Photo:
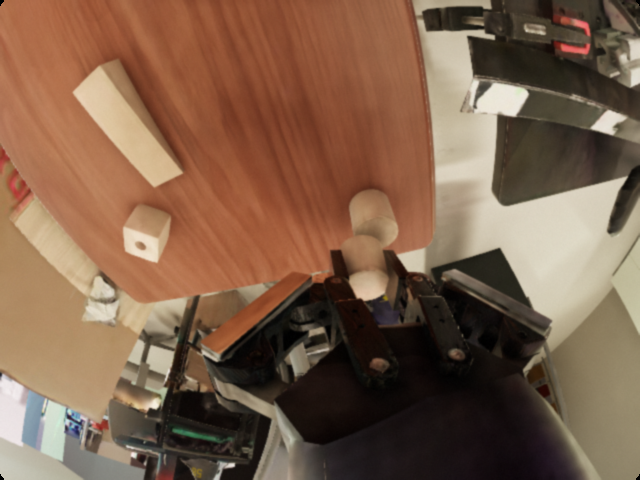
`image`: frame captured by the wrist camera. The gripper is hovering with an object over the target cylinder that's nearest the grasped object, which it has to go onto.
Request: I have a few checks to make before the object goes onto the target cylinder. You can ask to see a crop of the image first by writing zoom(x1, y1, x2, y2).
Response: zoom(320, 180, 440, 300)
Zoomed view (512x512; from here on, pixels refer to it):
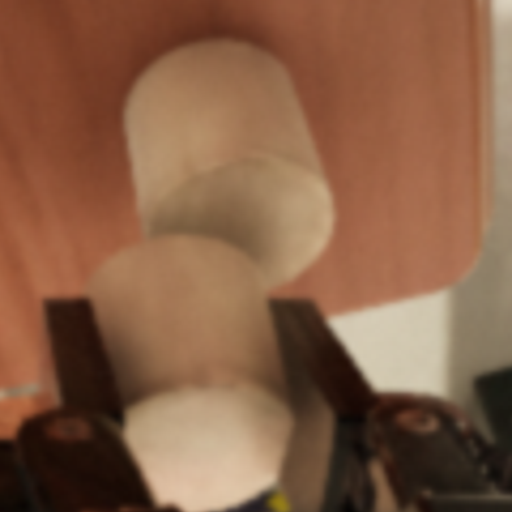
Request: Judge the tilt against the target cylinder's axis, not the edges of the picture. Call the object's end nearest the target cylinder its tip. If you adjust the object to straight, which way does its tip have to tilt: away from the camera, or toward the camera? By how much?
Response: Toward the camera, 2.6 degrees
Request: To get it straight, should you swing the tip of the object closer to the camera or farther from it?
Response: closer
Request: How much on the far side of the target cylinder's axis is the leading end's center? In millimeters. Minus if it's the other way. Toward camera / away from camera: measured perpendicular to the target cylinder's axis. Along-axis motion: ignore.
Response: 8.7
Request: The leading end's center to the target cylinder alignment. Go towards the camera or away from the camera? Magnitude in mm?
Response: towards, 8.7 mm
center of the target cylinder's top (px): (240, 233)
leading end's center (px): (171, 305)
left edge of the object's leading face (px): (78, 325)
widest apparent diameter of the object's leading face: 190 px
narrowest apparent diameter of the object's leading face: 133 px
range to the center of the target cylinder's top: 17.4 cm
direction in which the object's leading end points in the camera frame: [-0.03, -0.67, 0.75]
